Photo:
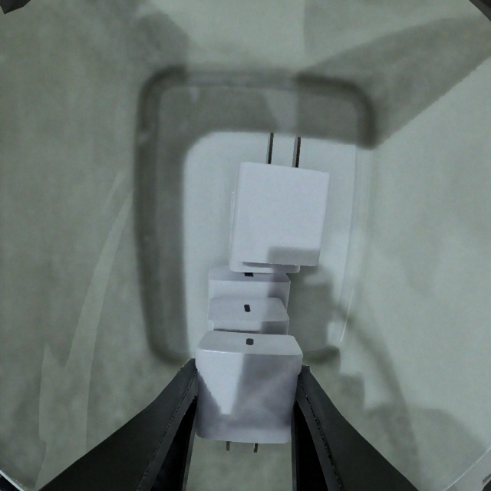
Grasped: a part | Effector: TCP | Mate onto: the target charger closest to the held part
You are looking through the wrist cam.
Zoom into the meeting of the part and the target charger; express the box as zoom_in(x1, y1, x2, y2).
zoom_in(180, 290, 340, 450)
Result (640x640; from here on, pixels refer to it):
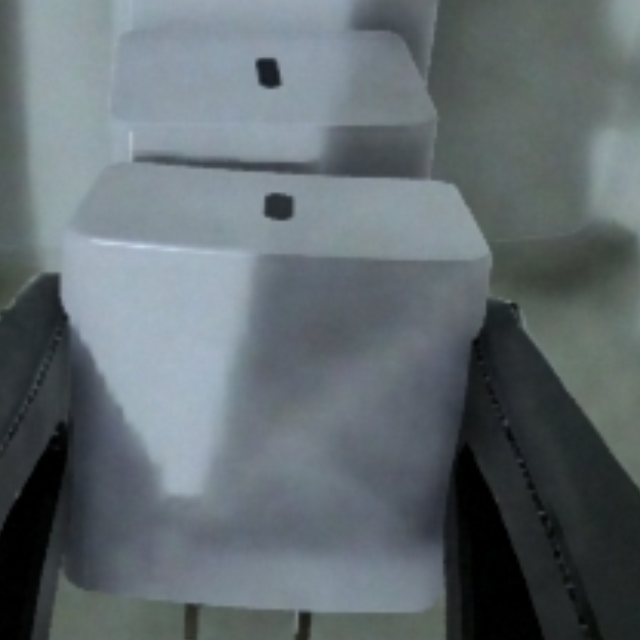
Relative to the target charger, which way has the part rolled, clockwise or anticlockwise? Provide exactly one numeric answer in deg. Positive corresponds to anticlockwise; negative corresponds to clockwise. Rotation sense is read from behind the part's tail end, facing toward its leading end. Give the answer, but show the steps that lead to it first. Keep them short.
Across its leading end, its midline runs from (107, 323) to (431, 343)
Matched to the target charger, that would run from (107, 326) to (431, 339)
So it's rolled about 1° clockwise
So: -1
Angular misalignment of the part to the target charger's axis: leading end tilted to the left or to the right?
right
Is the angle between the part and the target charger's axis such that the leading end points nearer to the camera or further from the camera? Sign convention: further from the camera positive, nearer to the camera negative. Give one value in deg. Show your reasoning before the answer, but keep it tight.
If it were straight, the part would be seen about 44° from end-on
It's seen about 26° from end-on
Its tail end leans 44 - 26 = 18° nearer to the camera, so its leading end points further from the camera
So: +18
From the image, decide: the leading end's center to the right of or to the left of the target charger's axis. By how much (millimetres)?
1.1 mm left
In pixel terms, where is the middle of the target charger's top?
(269, 265)
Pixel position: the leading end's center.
(269, 337)
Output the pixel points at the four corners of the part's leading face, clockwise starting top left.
(112, 157), (449, 177), (411, 486), (105, 466)
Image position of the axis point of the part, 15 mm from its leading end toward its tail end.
(265, 397)
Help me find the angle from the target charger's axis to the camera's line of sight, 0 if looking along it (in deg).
40
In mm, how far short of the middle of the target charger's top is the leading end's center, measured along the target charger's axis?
13.1 mm
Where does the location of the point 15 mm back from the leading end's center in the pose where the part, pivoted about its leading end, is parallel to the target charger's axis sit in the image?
(280, 430)
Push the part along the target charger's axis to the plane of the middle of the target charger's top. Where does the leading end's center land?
(260, 268)
